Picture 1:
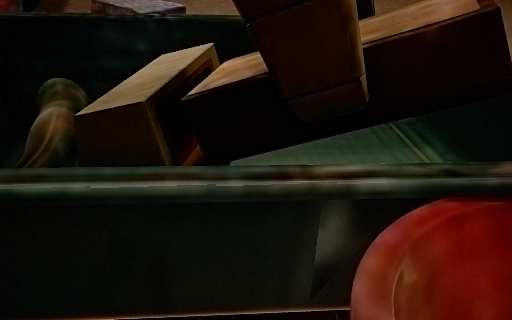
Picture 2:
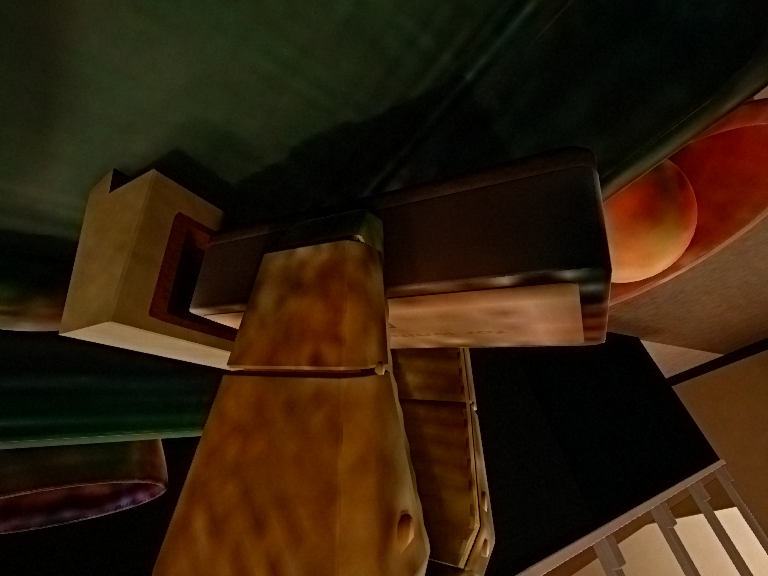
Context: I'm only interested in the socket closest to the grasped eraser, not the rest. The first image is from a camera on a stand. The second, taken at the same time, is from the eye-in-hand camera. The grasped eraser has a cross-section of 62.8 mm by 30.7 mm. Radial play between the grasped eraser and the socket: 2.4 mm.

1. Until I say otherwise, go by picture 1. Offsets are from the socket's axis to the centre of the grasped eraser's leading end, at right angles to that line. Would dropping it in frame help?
Yes

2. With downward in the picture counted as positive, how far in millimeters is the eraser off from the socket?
-3.5 mm

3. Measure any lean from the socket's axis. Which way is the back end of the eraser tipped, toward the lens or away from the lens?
Toward the lens

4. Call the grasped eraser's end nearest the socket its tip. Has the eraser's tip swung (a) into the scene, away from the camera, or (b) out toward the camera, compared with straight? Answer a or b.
a

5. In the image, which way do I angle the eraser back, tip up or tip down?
Tip up

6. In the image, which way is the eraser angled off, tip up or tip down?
Tip down

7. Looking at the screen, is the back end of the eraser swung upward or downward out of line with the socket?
upward
